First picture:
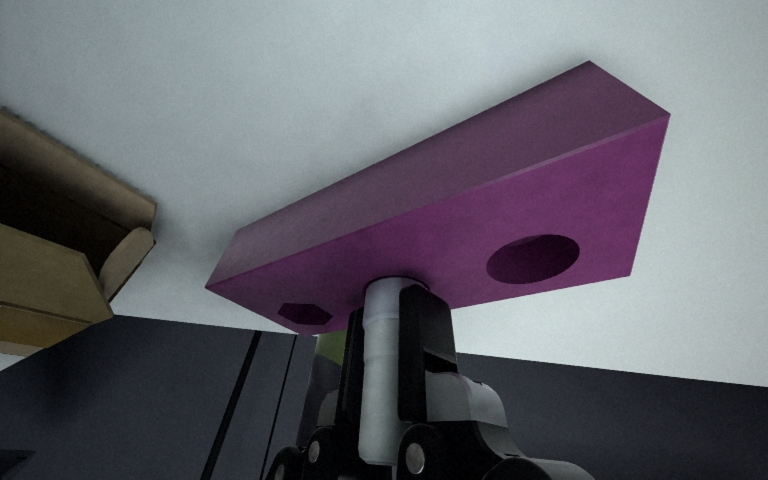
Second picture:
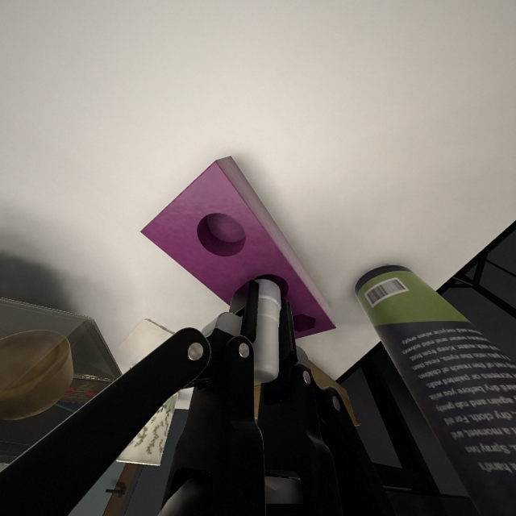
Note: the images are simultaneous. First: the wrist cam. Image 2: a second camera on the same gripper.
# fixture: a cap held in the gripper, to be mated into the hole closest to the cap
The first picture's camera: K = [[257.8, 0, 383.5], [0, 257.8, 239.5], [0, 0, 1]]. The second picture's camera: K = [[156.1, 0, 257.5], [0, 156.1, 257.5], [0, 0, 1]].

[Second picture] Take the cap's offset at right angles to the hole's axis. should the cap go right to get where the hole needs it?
yes
